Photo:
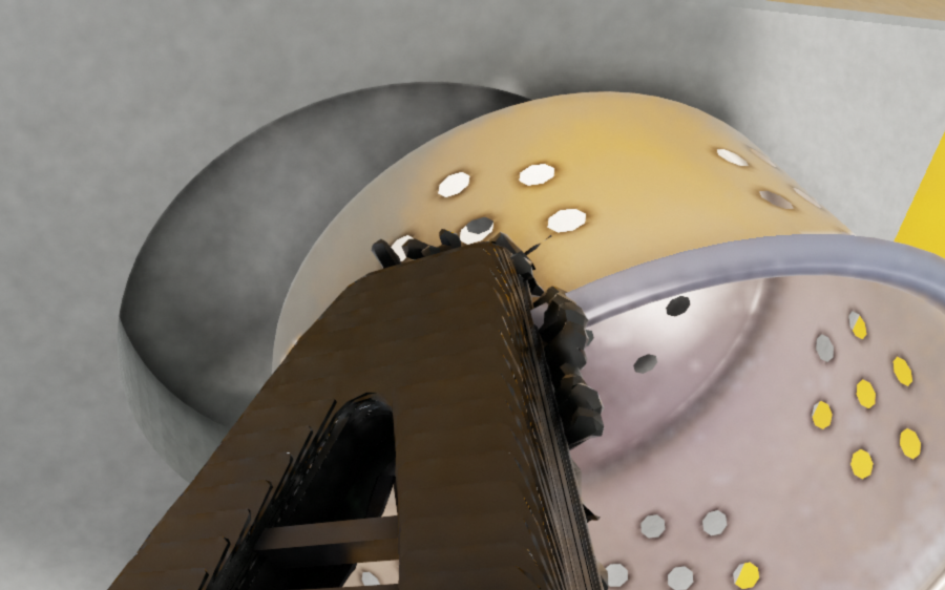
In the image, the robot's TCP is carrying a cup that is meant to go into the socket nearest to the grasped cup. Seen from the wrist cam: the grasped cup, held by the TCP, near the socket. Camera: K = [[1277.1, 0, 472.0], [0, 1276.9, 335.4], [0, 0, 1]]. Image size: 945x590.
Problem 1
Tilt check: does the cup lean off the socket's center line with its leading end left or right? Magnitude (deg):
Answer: 0°
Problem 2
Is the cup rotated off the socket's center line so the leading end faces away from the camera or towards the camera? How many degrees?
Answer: 5° towards
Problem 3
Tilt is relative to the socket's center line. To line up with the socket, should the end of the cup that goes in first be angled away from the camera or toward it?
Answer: away
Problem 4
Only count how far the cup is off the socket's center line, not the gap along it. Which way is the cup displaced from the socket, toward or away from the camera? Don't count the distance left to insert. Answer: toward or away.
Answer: toward
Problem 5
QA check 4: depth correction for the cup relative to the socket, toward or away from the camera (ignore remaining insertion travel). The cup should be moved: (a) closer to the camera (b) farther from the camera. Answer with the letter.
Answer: b
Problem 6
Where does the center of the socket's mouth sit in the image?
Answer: (401, 333)
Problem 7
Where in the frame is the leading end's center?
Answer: (537, 320)
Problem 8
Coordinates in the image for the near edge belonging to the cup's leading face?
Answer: (458, 115)
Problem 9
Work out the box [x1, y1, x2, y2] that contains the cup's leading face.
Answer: [270, 84, 783, 503]
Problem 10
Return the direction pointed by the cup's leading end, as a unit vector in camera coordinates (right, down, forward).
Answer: [-0.29, -0.65, 0.70]
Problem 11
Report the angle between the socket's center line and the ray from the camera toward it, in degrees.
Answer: 39
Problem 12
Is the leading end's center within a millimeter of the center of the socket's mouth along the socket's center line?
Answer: no
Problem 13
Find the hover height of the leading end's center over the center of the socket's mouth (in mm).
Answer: 8.6
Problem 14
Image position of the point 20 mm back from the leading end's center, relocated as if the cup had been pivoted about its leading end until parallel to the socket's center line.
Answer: (598, 438)
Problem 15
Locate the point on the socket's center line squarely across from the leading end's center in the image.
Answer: (418, 379)
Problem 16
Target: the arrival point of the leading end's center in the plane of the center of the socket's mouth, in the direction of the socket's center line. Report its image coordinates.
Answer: (514, 276)
